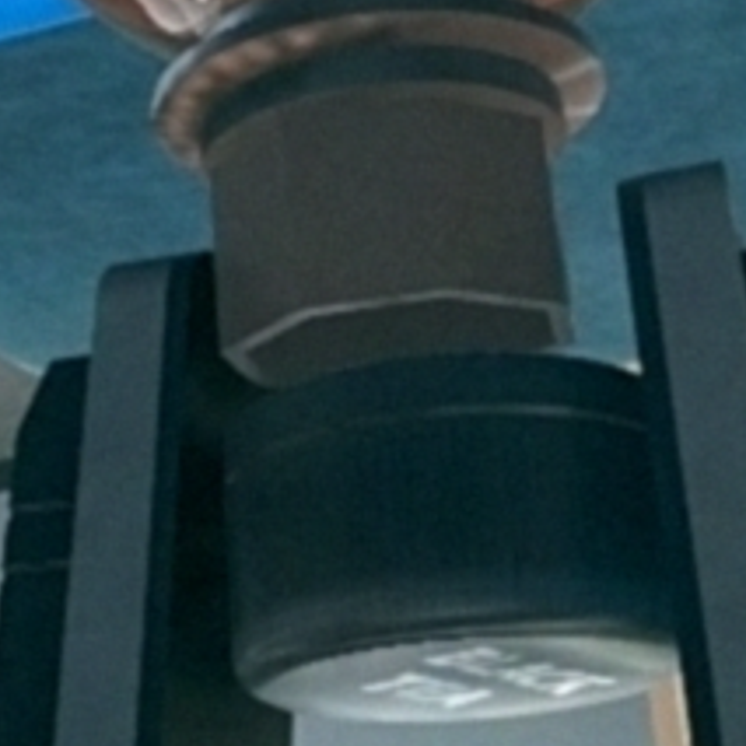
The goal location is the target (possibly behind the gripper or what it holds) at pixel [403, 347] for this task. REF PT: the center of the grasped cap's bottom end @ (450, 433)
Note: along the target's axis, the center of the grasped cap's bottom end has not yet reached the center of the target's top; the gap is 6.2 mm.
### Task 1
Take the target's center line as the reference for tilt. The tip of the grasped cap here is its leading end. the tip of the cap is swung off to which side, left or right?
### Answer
right
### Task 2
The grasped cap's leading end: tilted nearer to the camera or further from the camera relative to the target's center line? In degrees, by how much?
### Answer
Further, 6.2 degrees
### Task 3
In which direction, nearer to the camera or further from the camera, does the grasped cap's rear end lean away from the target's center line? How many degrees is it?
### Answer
Nearer, 6.2 degrees
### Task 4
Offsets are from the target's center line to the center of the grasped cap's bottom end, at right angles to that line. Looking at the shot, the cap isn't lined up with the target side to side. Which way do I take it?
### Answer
Left
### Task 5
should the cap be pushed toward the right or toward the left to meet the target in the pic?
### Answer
toward the left
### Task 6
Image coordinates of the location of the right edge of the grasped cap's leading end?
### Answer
(676, 417)
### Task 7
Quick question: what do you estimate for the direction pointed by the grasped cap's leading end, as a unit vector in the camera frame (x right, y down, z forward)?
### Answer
[-0.05, -0.90, 0.44]
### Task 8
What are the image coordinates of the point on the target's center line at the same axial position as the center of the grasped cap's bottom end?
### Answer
(413, 436)
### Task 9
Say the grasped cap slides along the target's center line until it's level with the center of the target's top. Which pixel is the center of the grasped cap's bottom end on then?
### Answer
(440, 343)
